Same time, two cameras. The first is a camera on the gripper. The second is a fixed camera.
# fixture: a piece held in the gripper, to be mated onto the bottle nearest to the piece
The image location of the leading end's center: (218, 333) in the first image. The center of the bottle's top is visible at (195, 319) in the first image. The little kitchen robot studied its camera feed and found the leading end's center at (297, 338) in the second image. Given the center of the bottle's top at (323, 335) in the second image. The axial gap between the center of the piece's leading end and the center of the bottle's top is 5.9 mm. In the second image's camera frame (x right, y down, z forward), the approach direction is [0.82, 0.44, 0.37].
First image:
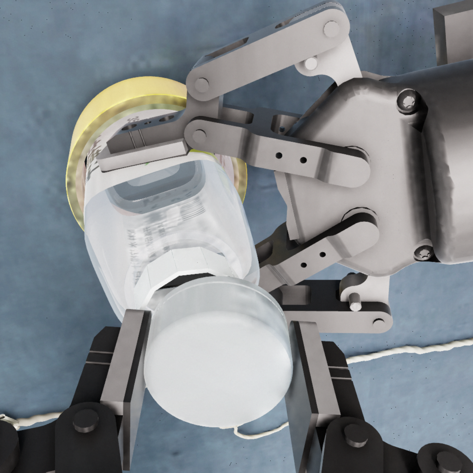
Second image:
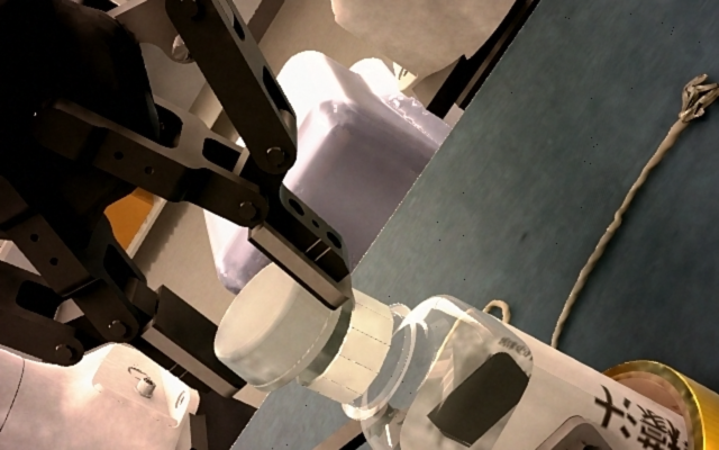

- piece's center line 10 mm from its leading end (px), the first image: (218, 356)
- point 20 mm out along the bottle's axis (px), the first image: (206, 360)
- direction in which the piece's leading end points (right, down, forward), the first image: [-0.03, -0.48, 0.88]
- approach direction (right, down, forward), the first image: [-0.22, -0.42, 0.88]
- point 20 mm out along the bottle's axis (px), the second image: (270, 309)
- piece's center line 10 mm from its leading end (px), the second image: (274, 320)
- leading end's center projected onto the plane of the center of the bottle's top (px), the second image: (312, 346)
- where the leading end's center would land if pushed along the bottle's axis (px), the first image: (215, 322)
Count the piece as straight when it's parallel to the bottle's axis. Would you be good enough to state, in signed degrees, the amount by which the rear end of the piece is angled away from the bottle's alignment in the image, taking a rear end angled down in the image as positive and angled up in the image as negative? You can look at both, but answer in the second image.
-12°
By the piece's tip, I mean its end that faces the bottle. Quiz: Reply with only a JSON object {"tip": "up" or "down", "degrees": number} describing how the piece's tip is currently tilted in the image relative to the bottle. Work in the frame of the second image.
{"tip": "down", "degrees": 12}
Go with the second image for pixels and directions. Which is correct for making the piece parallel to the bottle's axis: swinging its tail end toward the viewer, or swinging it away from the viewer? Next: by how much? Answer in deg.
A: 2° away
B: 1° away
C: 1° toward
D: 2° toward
A
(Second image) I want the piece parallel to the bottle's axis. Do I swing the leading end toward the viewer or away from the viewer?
toward
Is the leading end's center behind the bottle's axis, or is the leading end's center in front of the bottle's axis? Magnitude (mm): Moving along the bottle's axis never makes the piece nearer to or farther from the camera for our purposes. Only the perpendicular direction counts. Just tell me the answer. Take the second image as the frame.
4.4 mm behind
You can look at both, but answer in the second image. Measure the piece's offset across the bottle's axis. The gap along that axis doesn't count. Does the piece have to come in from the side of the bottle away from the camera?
Yes
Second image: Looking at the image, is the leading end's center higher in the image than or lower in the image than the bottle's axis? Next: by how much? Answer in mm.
4.6 mm lower
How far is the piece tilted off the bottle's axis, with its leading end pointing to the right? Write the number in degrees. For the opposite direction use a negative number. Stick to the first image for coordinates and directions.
12
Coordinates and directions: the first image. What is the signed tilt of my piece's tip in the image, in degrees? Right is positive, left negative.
12°
